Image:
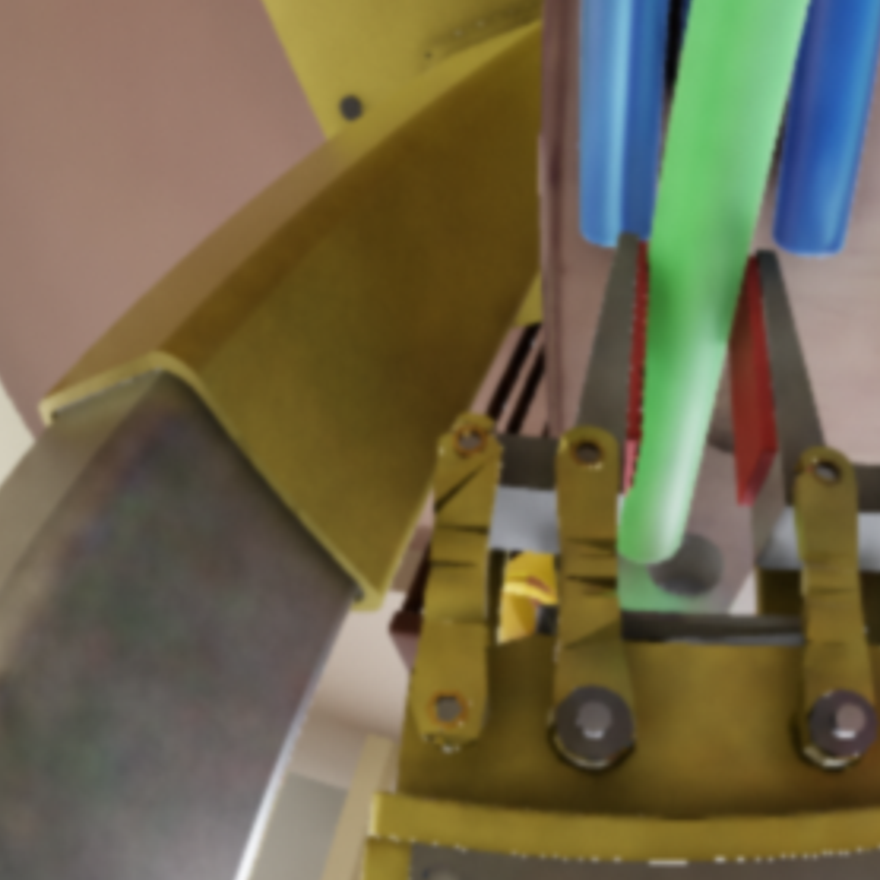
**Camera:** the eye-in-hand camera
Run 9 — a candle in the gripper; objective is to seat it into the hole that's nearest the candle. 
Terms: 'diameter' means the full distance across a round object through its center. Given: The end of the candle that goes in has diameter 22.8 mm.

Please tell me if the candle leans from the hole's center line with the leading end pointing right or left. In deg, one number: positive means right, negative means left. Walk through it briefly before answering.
Leading end at (645, 536)
50 mm back along its center line: (665, 421)
If it were straight, that would be at (648, 423)
The difference has a component of 17.4 px right
At about 3.68 px/mm, that's 17.4 / 3.68 = 4.7 mm
Its rear end leans asin(4.7 / 50) = 5° that way, so its leading end points left
Final answer: -5

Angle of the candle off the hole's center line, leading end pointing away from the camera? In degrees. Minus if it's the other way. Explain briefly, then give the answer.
If it were straight, the candle would be seen about 38° from end-on
It's seen about 39° from end-on
Its rear end leans 39 - 38 = 1° farther from the camera, so its leading end points closer to the camera
Final answer: -1

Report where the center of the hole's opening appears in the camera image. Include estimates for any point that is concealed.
(685, 563)

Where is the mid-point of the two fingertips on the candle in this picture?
(690, 286)

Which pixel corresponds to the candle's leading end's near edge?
(643, 564)

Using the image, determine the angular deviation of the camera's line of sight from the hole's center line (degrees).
36 deg

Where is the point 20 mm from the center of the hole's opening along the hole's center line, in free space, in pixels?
(688, 527)

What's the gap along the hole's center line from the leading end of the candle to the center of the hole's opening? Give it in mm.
16.1 mm

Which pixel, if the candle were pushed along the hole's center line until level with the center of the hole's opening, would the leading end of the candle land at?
(644, 565)
